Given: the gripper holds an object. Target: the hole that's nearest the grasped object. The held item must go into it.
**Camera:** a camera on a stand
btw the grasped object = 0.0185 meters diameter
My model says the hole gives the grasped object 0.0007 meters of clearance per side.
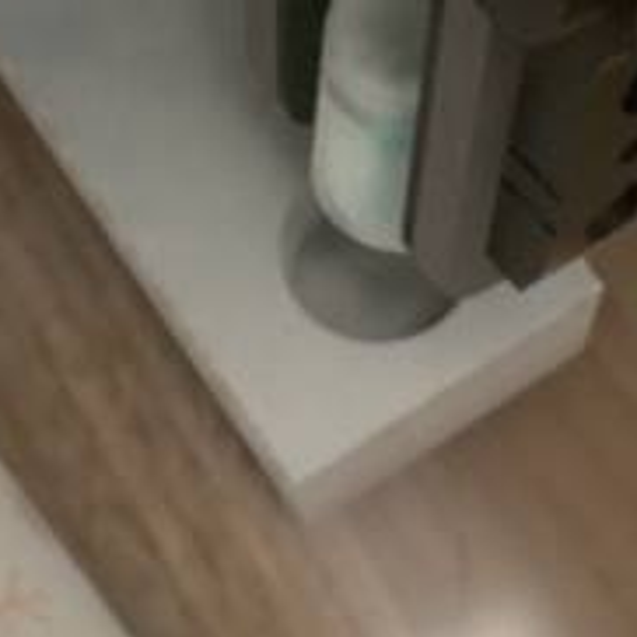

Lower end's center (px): (409, 173)
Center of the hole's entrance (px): (377, 247)
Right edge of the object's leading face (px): (507, 174)
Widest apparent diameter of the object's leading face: 196 px
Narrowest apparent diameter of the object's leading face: 155 px
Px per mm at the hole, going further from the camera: 9.6
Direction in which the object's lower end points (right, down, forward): [-0.02, 0.47, 0.88]
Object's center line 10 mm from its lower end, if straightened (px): (410, 128)
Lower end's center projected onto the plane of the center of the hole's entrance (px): (409, 208)
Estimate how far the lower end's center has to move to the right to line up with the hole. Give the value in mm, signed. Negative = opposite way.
-3.2
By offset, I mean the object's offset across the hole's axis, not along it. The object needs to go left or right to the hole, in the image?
Left
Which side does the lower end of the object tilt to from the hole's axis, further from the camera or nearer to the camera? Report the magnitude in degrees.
16° nearer
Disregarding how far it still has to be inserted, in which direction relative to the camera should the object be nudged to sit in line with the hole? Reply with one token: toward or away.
toward
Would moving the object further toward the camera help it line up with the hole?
Yes
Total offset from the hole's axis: 5.2 mm
